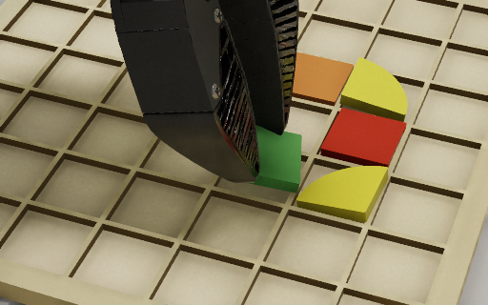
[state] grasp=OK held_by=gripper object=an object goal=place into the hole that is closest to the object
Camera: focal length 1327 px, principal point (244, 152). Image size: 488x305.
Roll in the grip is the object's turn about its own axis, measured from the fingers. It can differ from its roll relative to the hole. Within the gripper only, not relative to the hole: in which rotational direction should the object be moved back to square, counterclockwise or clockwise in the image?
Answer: Clockwise
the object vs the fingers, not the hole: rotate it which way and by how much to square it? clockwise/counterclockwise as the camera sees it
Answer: clockwise, 18°
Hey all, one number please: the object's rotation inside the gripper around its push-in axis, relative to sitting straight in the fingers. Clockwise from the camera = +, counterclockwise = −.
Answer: -18°
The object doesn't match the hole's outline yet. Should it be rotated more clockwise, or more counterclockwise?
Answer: It should be rotated more clockwise.
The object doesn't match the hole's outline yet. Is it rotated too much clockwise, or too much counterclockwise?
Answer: It's rotated too much counterclockwise.
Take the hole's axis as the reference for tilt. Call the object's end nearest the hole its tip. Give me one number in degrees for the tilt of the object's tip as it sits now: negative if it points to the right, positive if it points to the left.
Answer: +13°
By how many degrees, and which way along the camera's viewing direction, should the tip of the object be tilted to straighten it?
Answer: 3° toward the camera
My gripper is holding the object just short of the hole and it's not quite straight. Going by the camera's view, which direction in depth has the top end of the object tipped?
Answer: Toward the camera
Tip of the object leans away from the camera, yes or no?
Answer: Yes
